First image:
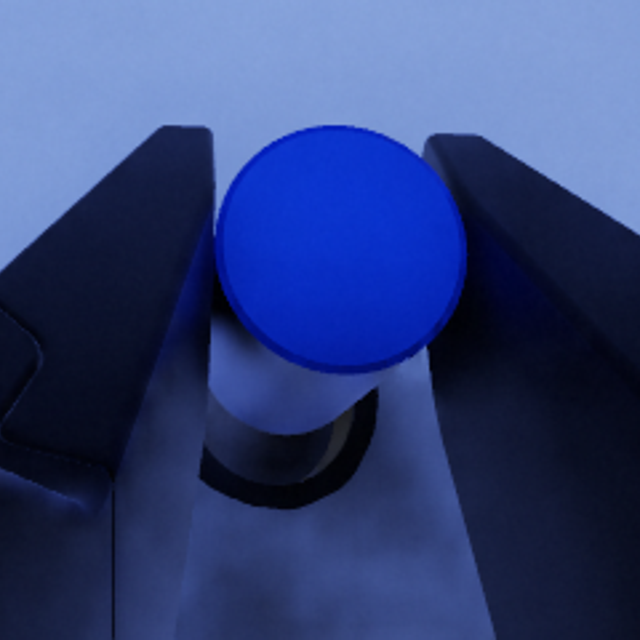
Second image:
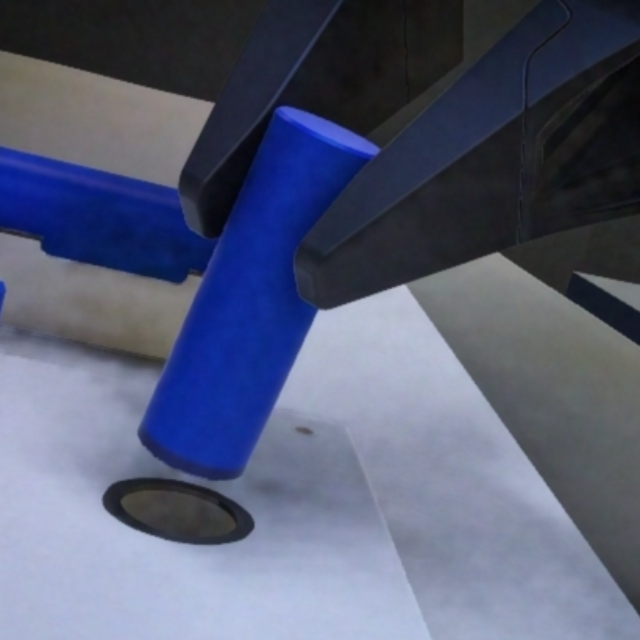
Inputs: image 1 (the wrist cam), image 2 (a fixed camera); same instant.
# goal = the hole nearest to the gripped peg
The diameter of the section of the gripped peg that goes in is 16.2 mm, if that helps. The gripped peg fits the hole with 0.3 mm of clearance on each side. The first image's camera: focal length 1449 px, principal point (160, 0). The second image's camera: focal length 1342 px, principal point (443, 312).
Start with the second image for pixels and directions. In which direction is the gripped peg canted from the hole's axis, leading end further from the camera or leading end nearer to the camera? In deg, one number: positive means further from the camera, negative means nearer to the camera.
2
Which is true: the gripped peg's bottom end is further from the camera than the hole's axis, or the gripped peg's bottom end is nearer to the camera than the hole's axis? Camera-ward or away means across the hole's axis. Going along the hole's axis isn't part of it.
Nearer
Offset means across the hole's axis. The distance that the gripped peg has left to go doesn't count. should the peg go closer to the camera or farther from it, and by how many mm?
farther from the camera, 3 mm
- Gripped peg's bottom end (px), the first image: (283, 348)
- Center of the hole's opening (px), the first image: (273, 396)
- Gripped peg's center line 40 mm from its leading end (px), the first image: (324, 270)
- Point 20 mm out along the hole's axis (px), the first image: (322, 363)
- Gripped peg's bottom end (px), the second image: (190, 452)
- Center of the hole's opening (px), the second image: (179, 509)
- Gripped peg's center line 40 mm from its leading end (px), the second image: (303, 198)
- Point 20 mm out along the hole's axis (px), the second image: (212, 381)
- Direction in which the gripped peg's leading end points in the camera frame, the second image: [-0.42, 0.88, 0.22]
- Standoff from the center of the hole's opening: 10 mm
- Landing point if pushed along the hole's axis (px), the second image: (173, 517)
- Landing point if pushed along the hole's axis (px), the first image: (260, 365)
